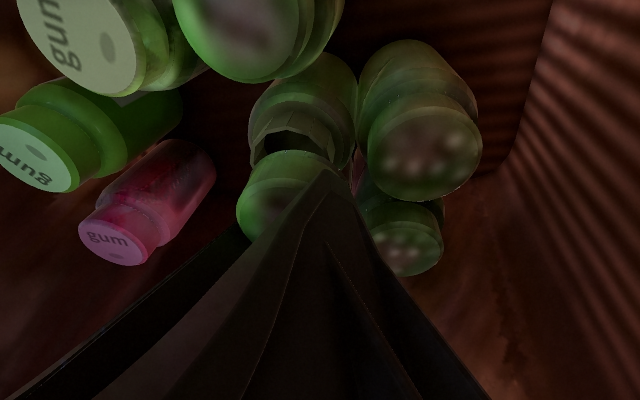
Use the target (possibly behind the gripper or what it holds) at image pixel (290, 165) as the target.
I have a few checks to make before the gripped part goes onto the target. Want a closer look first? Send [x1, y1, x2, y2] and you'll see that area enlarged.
[200, 90, 390, 280]
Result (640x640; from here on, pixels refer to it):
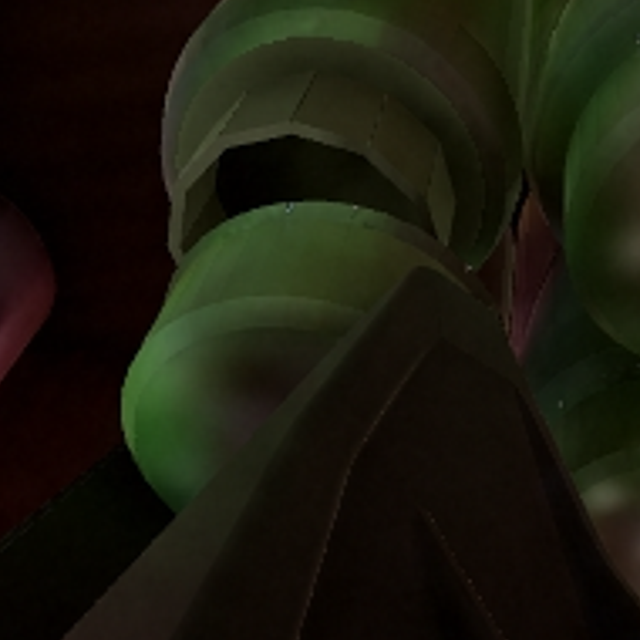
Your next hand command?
Shift the gripped part 7.0 mm left and 6.0 mm closer to the camera. Then push it straight on.
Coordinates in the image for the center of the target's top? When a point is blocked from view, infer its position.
[303, 254]
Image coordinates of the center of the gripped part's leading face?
[334, 356]
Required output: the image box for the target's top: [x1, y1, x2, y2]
[167, 122, 443, 363]
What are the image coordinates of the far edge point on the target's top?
[271, 354]
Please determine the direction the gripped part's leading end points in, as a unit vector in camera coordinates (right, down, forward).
[0.12, -0.63, 0.76]
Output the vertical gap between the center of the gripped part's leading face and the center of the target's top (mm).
8.0 mm
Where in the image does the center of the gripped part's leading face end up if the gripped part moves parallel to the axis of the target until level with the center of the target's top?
[347, 314]
